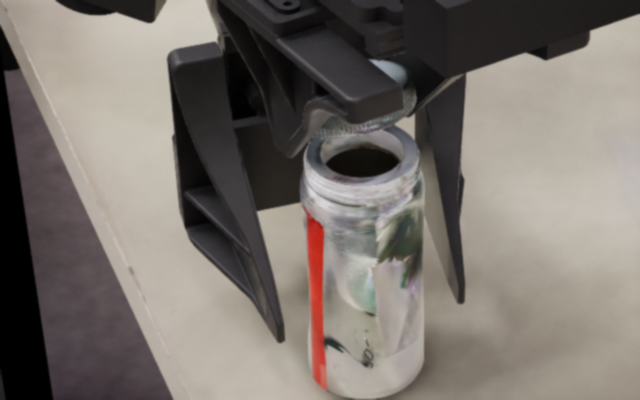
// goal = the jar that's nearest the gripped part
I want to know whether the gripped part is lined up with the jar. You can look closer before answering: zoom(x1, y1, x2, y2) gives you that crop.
zoom(200, 0, 480, 280)
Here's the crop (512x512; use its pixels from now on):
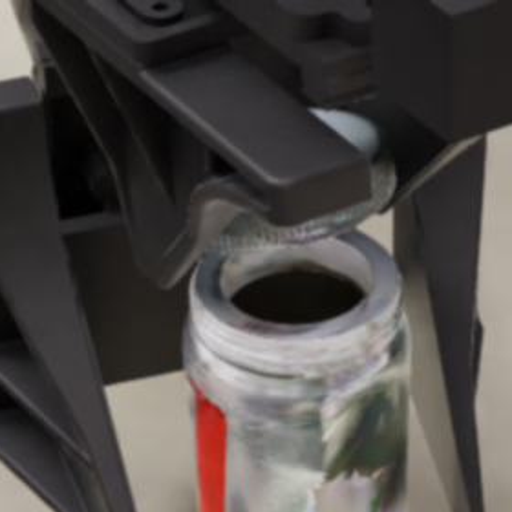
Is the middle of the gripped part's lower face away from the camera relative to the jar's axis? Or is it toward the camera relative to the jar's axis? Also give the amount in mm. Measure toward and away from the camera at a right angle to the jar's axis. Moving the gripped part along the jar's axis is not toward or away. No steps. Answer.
8 mm away
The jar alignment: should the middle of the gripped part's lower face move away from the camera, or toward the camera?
toward
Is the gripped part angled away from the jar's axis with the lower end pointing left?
no
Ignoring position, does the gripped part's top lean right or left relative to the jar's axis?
left
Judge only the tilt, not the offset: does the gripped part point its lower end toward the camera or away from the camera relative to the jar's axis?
toward
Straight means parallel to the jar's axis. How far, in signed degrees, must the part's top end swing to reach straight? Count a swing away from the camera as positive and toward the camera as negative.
-12°
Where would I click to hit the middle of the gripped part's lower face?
(275, 200)
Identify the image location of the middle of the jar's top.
(296, 277)
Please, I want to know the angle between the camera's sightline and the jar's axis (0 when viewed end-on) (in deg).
53
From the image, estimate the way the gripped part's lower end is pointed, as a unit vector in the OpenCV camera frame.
[0.16, 0.88, 0.44]
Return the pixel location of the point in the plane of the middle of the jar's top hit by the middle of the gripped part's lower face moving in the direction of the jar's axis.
(276, 256)
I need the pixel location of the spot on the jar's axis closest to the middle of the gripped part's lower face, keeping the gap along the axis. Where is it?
(295, 222)
